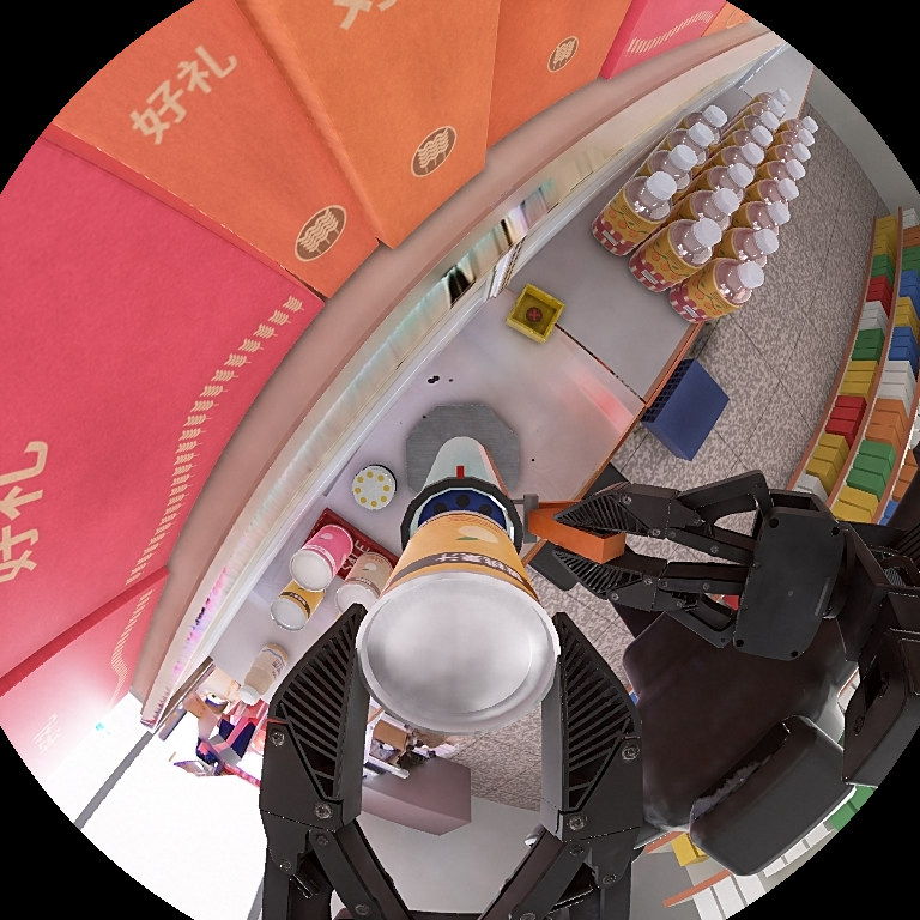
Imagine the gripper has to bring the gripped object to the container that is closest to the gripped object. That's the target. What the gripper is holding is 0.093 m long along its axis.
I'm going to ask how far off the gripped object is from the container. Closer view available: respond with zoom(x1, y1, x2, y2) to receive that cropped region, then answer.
zoom(220, 410, 640, 830)
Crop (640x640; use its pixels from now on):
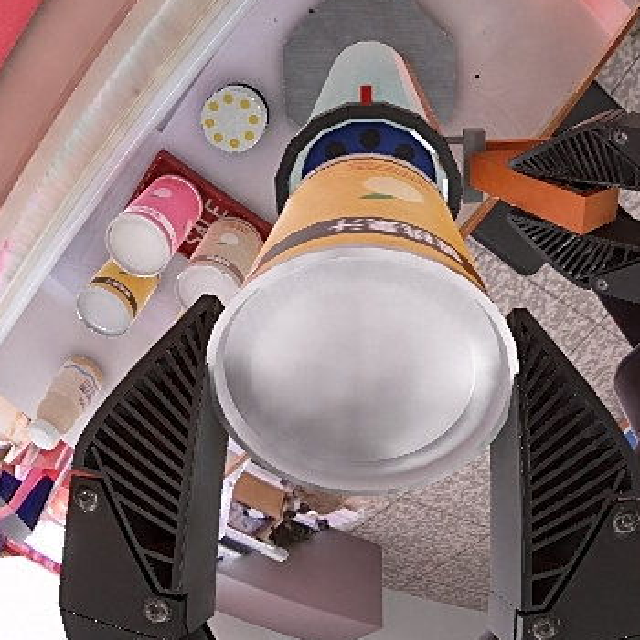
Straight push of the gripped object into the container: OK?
No. Tilt the gripped object's tail end 7 degrees further from the camera, pivoting on its leading end. Then push it straight in.
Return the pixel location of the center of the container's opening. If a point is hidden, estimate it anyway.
(368, 195)
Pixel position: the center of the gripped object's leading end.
(366, 238)
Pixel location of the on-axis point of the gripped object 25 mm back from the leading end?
(365, 264)
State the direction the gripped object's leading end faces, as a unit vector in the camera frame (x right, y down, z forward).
[0.01, -0.05, 1.00]
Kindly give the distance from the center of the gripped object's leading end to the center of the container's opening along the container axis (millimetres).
39.7
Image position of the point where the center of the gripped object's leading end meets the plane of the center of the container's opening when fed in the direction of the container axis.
(367, 196)
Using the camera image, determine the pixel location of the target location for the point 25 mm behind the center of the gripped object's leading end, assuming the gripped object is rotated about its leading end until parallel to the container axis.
(366, 273)
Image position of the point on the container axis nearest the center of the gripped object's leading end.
(368, 237)
